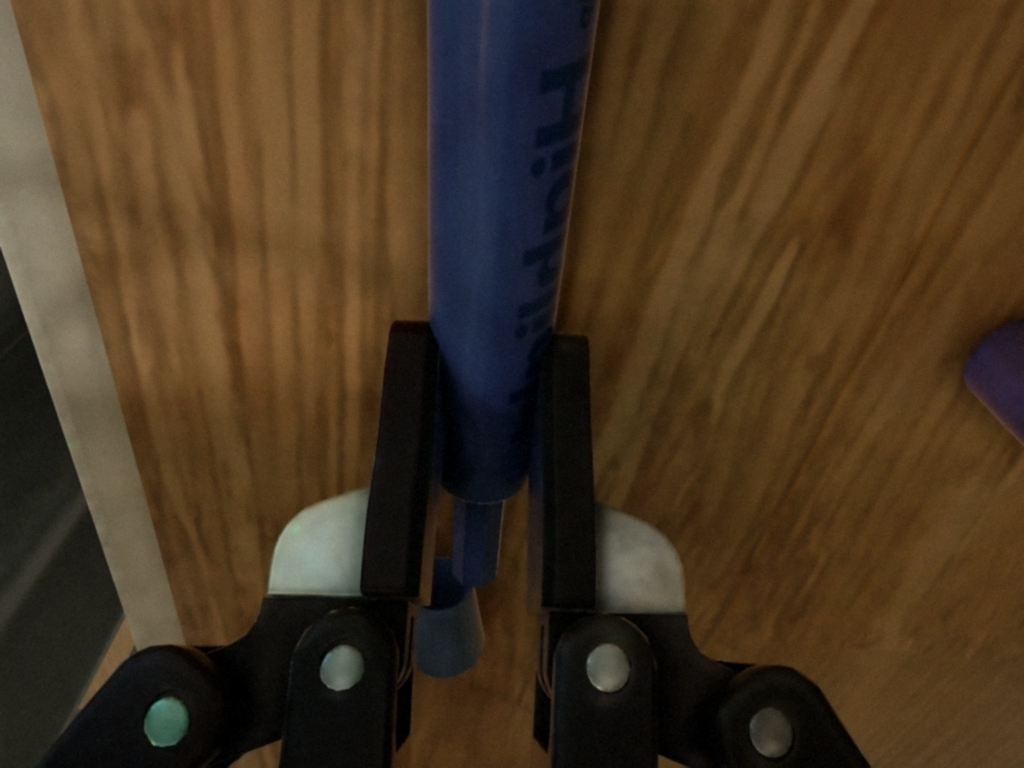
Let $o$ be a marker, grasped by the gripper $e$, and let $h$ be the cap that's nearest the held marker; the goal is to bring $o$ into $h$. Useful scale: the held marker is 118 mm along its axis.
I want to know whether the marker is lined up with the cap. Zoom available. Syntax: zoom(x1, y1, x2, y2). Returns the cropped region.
zoom(300, 378, 690, 768)
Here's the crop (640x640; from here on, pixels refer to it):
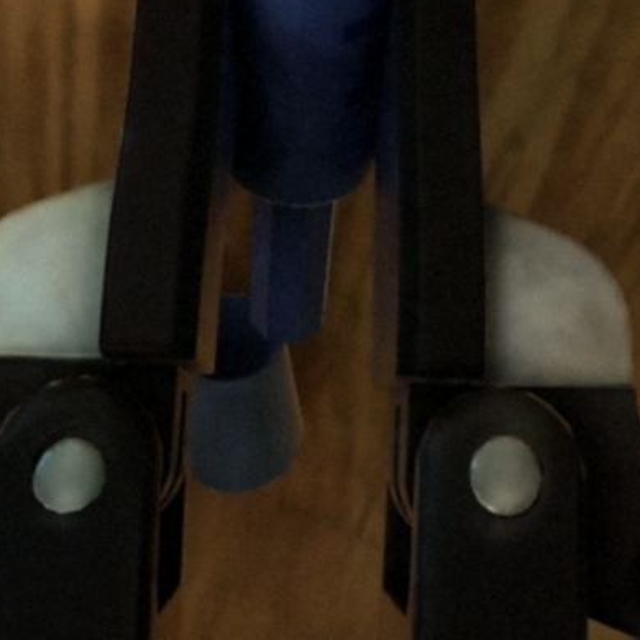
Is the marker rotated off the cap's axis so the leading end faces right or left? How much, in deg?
left, 4°
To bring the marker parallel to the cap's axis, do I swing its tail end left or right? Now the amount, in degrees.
left, 4°
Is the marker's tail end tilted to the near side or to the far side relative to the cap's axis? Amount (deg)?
near side, 1°
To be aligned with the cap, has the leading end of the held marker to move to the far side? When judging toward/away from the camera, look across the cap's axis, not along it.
yes
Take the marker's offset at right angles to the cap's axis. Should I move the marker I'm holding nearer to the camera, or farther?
I should move it farther.
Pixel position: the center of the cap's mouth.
(229,337)
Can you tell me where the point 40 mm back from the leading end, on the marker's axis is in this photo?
(305,47)
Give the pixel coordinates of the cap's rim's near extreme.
(231,380)
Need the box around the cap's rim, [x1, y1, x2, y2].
[178, 297, 278, 380]
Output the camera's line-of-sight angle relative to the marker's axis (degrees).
38°
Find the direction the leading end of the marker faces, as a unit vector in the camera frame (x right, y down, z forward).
[-0.08, 0.80, 0.60]
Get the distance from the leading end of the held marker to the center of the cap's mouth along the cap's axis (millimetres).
17.3 mm
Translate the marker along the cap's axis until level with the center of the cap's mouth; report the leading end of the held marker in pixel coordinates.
(292,399)
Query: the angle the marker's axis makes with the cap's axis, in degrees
5°
